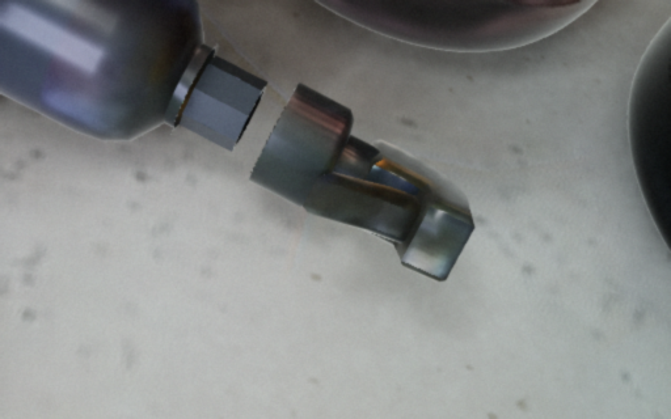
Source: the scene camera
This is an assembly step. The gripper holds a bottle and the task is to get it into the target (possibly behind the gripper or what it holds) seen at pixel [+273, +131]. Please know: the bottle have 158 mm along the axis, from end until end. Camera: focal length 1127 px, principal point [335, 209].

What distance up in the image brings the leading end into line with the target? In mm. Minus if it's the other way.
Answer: -0.4
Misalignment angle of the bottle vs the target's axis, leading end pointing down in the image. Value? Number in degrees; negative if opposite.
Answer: 0
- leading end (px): [250, 117]
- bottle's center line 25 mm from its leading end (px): [166, 73]
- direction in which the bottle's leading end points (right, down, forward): [0.89, 0.46, 0.05]
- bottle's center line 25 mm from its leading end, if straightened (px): [166, 73]
